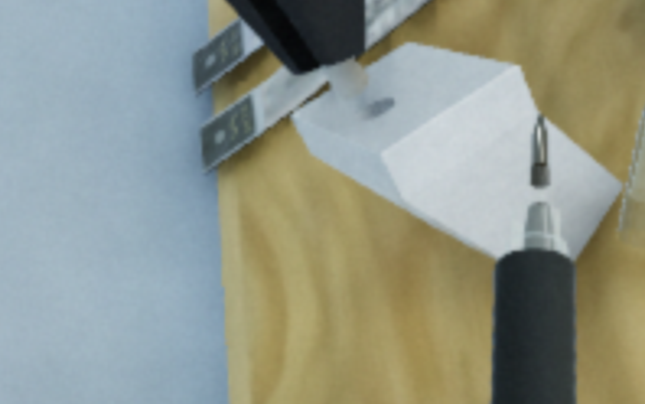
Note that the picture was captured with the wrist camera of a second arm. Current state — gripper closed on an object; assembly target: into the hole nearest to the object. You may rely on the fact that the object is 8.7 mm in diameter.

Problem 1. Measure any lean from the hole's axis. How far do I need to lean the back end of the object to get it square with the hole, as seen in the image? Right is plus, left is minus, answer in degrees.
10°
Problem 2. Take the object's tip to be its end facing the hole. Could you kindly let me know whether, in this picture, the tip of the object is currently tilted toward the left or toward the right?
The tip is tilted toward the right.
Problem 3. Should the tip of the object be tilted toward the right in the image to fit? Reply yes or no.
no
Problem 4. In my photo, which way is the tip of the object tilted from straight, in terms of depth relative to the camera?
Away from the camera
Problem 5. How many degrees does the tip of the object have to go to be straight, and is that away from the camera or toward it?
12°, toward the camera
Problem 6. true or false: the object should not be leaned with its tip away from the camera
true
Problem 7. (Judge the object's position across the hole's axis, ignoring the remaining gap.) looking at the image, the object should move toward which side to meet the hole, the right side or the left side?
the right side
